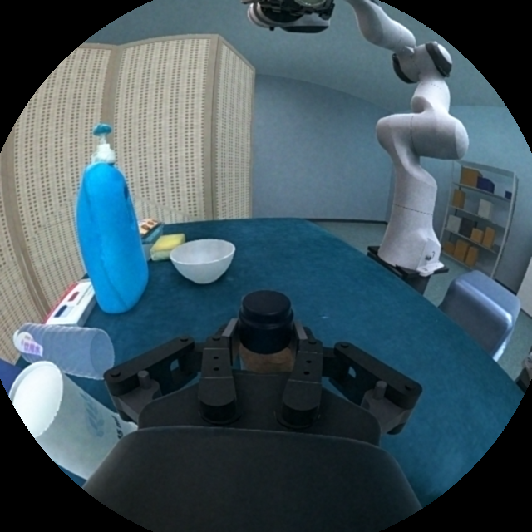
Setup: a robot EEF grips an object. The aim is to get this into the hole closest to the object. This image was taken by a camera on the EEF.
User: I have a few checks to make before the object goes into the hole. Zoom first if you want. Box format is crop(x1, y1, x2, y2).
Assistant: crop(170, 260, 350, 440)
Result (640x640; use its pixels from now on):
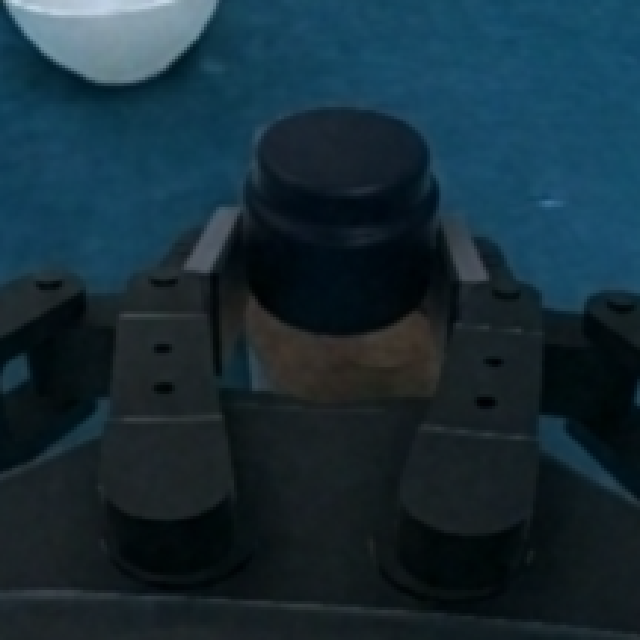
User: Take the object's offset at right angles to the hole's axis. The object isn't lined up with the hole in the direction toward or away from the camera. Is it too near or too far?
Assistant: Too near
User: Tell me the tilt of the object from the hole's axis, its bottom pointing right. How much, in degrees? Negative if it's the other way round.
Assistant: 0
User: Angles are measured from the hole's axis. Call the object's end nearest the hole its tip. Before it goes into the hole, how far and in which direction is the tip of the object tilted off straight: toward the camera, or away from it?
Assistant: 7° toward the camera
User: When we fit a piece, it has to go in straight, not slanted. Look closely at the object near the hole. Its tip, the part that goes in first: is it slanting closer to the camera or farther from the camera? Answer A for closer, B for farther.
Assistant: A
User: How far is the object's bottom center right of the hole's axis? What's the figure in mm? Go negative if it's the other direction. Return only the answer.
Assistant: -11.1
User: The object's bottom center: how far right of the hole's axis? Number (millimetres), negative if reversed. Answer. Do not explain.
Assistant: -11.1
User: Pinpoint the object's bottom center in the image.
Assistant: [337, 278]
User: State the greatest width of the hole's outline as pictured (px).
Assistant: 151
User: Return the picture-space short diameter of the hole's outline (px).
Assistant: 111
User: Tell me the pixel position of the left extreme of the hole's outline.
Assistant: [306, 302]
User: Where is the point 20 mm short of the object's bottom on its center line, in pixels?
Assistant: [340, 204]
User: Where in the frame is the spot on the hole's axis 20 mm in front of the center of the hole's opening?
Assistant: [386, 256]
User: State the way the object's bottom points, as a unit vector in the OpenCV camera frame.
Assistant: [-0.03, 0.94, 0.33]
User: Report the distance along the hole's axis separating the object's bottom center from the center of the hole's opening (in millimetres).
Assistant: 32.8
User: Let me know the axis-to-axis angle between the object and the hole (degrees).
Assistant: 7
